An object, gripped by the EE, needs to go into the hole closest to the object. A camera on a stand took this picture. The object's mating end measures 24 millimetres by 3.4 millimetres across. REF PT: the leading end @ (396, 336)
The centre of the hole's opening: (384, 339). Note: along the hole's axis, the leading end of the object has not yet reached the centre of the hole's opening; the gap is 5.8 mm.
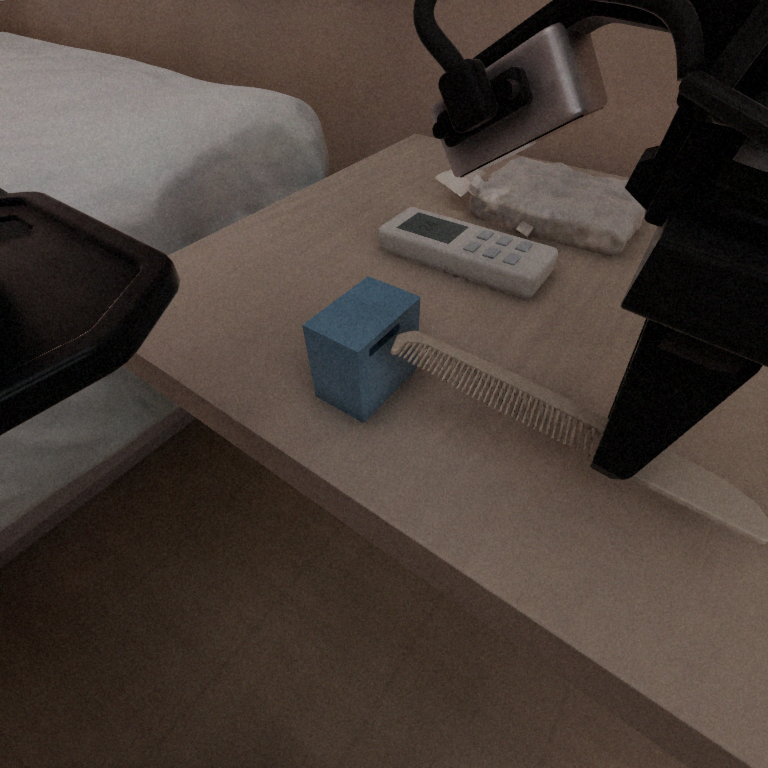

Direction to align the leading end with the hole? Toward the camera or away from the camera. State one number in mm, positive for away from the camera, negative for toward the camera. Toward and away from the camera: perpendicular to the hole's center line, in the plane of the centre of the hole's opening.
+1
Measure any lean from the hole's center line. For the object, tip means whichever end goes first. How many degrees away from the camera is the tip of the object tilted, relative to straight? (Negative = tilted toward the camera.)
-5°
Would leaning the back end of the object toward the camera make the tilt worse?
No
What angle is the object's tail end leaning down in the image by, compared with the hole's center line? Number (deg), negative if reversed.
+3
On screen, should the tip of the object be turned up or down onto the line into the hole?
down
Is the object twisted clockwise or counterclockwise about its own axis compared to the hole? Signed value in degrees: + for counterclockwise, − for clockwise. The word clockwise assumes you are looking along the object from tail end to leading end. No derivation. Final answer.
-9
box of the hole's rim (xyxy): [368, 322, 399, 357]
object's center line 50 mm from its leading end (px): (488, 384)
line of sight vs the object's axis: 69°
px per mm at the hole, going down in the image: 2.0
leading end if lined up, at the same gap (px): (394, 343)
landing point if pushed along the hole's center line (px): (387, 332)
